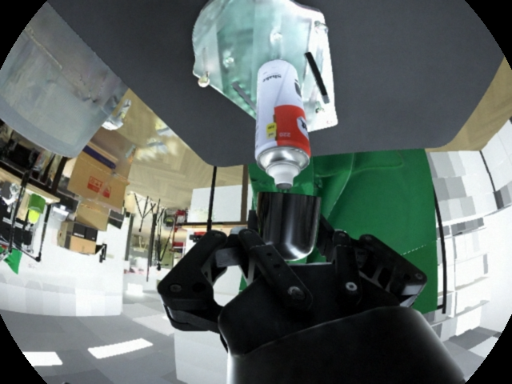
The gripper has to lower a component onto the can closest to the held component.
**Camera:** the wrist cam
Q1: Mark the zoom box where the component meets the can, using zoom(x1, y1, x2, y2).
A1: zoom(210, 160, 330, 280)
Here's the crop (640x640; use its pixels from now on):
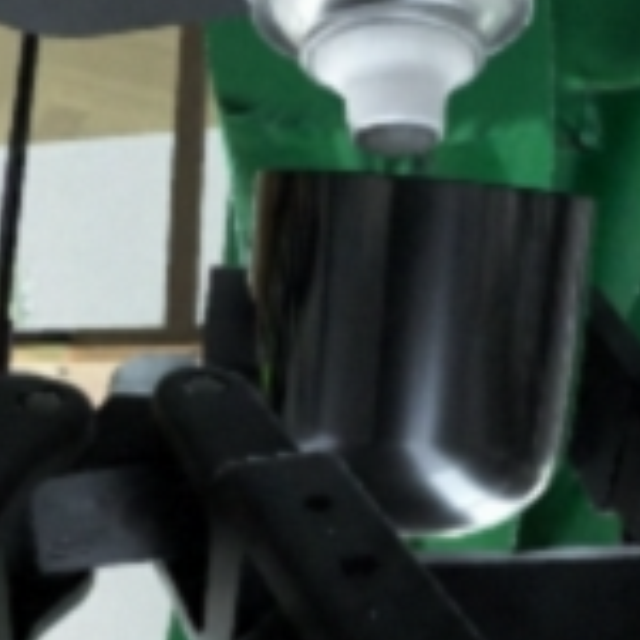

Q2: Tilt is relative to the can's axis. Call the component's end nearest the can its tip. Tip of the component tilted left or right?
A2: Right

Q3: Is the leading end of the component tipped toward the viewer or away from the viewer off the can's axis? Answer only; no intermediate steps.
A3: toward

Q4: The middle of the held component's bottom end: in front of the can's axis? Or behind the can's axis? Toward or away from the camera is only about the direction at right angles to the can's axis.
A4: in front

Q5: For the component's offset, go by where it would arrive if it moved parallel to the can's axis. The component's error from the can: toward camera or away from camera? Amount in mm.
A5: Toward camera, 6.8 mm.
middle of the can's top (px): (397, 140)
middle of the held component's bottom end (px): (427, 187)
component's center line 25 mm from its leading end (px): (411, 347)
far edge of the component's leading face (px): (431, 195)
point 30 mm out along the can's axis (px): (401, 318)
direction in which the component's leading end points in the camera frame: [0.10, -0.99, 0.05]
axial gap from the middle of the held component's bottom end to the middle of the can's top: 10.9 mm
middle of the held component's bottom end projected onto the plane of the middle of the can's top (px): (424, 123)
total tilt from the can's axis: 19 degrees
